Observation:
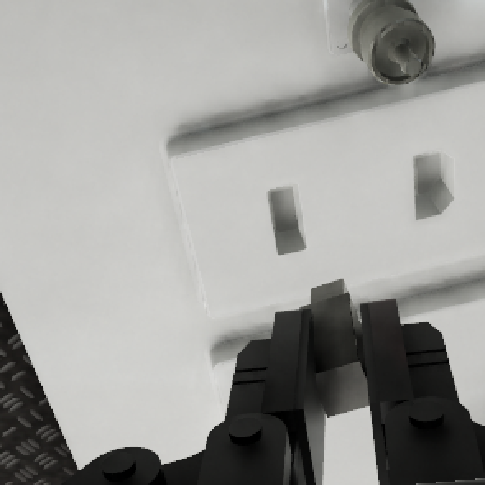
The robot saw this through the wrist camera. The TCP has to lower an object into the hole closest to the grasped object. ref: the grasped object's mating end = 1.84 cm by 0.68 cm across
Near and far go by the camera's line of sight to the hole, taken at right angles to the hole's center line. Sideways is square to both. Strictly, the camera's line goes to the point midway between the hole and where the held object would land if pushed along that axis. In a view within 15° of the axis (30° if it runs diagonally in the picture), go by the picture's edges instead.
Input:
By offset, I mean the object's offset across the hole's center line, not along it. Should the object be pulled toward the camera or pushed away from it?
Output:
pushed
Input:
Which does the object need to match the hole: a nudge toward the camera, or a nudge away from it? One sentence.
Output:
It needs a nudge away from the camera.
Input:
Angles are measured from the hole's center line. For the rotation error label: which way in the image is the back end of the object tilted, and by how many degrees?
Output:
Left, 10°
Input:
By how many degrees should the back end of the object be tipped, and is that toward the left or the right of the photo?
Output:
10°, toward the right.
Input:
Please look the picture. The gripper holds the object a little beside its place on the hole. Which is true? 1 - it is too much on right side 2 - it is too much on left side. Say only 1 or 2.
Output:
1
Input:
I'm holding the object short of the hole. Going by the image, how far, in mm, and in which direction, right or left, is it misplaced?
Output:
2.9 mm, right
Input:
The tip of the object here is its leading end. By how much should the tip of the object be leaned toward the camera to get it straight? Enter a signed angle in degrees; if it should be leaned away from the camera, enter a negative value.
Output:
14°
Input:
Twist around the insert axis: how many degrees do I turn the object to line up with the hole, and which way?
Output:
12°, clockwise
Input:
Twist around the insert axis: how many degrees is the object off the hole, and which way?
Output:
12°, counterclockwise
